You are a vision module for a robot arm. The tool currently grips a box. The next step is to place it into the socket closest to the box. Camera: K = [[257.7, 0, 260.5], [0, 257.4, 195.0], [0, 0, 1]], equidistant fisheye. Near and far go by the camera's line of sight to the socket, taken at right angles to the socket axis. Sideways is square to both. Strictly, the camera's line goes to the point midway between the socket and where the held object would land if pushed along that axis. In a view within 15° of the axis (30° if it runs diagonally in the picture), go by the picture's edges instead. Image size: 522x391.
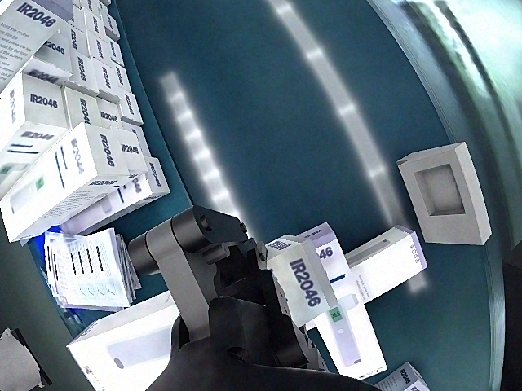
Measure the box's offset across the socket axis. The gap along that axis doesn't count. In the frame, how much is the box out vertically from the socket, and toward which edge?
8 mm, toward the top edge
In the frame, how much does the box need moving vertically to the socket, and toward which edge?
8 mm, toward the bottom edge
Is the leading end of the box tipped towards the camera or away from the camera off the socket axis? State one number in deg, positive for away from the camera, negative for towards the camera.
1
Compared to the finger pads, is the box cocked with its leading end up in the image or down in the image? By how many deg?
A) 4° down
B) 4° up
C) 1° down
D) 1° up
A
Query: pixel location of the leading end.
x=310, y=265
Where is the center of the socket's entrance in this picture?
x=439, y=192
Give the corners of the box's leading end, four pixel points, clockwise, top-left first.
x=286, y=234, x=311, y=237, x=339, y=302, x=310, y=286
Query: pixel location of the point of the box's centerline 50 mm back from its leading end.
x=245, y=300
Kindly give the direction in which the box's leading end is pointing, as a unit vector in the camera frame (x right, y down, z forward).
[0.88, -0.41, 0.23]
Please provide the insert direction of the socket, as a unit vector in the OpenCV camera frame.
[0.88, -0.41, 0.22]
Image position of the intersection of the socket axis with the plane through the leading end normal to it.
x=315, y=277
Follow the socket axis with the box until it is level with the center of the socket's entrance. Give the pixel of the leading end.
x=436, y=183
